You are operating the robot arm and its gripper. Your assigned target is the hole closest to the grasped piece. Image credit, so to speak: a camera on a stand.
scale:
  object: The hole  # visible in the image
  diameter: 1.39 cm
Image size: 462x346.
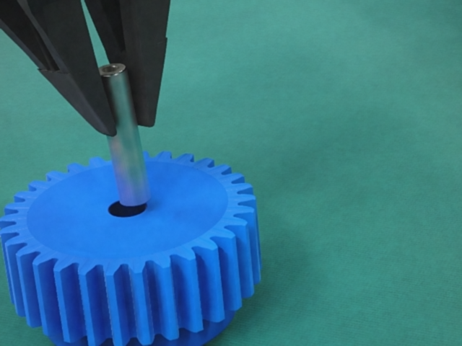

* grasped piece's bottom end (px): [135, 199]
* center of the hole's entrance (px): [127, 207]
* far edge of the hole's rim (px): [126, 199]
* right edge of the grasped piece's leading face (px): [151, 196]
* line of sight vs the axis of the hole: 62°
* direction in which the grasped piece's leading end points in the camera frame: [0.15, 0.90, 0.41]
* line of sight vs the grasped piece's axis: 65°
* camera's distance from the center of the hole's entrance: 64.8 cm
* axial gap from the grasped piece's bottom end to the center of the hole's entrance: 4 mm
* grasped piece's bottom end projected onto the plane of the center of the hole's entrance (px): [136, 209]
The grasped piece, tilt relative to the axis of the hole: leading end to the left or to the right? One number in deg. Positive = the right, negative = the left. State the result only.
4
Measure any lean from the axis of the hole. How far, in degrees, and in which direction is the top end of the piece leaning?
4° to the left
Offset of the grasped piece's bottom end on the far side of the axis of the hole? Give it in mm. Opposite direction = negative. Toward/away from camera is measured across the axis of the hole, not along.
-2
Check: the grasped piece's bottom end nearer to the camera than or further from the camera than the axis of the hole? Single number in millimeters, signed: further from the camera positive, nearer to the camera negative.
-2
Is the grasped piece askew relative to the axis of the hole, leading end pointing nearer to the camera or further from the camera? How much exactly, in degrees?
3° nearer
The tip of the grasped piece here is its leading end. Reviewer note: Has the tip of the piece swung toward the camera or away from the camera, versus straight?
The tip has swung 3° toward the camera.
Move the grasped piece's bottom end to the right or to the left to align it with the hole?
left
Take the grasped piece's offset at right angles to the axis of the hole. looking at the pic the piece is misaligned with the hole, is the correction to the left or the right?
to the left
